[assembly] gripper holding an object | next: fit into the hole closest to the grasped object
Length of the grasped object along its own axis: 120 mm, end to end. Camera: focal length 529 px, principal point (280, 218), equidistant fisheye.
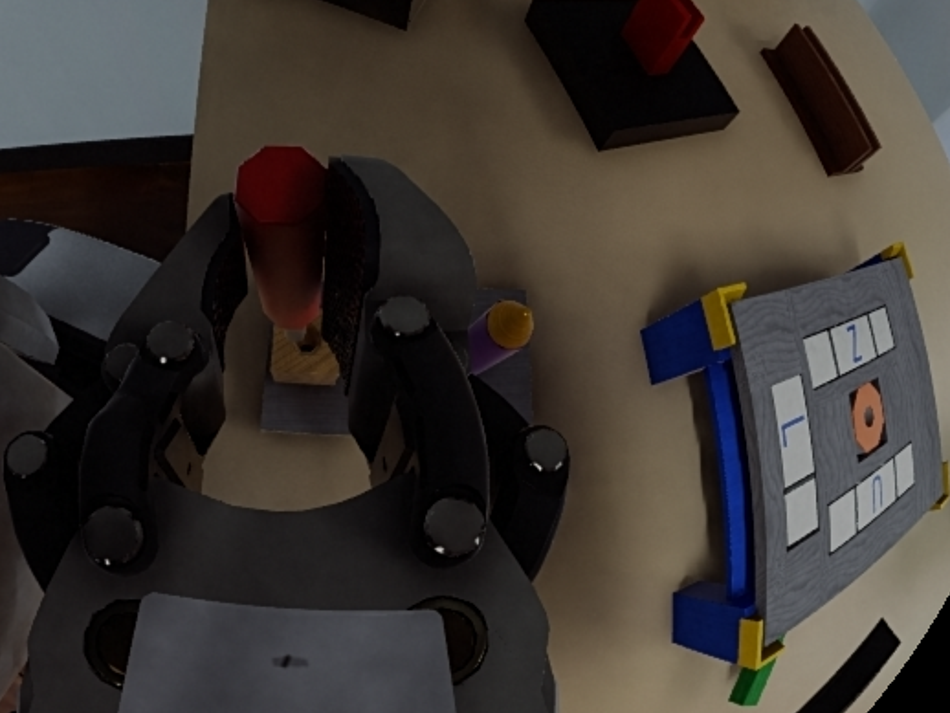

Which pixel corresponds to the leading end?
(294, 332)

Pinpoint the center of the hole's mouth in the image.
(306, 339)

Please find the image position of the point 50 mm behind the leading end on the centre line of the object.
(291, 294)

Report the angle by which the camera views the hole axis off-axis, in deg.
13°

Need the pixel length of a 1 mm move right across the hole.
2.3

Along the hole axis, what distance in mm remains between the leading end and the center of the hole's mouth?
Unclear when looking along the axis: probably 7 to 32 mm. A side view would help.

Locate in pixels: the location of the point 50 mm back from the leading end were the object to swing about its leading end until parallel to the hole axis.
(292, 294)

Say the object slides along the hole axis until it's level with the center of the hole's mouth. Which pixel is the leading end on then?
(295, 344)

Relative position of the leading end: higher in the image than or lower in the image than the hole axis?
lower

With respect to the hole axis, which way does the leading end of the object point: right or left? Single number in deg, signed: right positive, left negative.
0
